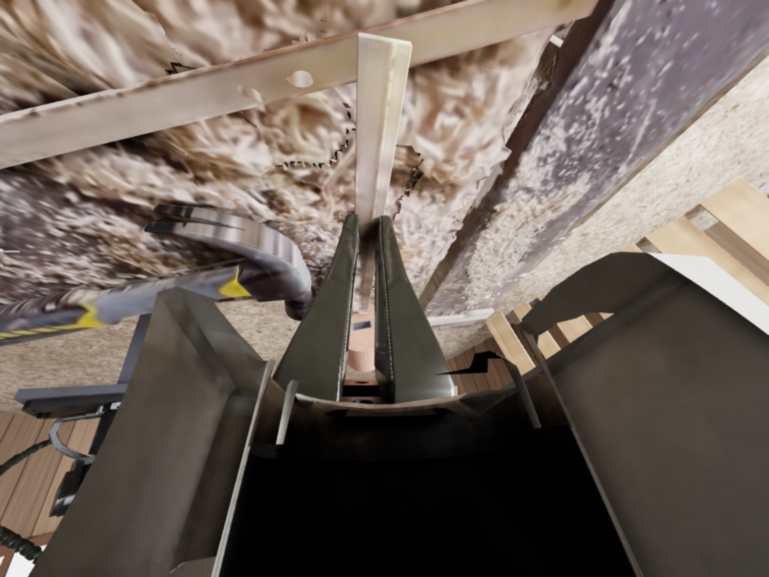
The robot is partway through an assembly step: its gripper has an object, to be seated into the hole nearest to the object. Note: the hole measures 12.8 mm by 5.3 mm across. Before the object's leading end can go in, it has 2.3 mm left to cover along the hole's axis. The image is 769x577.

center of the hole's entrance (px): x=361, y=325
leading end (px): x=360, y=311
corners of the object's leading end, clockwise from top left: x=353, y=309, x=367, y=309, x=367, y=314, x=352, y=313
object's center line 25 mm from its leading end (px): x=362, y=292
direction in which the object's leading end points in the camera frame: [-0.12, 0.58, 0.81]
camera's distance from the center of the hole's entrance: 18.1 cm
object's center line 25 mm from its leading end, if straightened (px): x=358, y=294
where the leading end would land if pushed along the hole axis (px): x=360, y=313
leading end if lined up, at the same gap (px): x=361, y=324

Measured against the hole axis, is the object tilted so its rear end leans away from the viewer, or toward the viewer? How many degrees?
2.6° away

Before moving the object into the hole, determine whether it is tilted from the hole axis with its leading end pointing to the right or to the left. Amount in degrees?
6.0° left

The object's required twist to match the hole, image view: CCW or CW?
CCW

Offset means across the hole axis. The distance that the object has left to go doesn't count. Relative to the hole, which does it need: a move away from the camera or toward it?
toward

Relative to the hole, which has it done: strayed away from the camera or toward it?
away
